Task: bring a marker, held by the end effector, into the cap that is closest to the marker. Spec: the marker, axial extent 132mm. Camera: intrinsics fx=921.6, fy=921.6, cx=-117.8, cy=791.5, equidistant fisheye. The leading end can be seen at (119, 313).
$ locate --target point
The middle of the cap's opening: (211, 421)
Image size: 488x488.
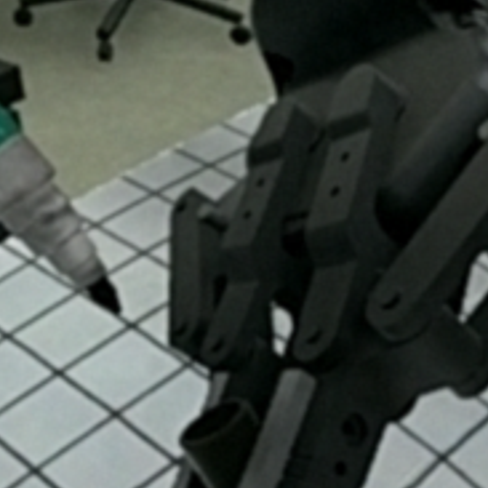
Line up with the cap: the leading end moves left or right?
Right

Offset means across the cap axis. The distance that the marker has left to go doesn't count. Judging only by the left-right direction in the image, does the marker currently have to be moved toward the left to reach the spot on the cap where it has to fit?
No
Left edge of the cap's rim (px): (183, 439)
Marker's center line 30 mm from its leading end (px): (14, 186)
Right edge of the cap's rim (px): (239, 403)
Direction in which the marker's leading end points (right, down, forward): [0.66, 0.65, 0.38]
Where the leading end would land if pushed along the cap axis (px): (199, 425)
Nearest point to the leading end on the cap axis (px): (131, 307)
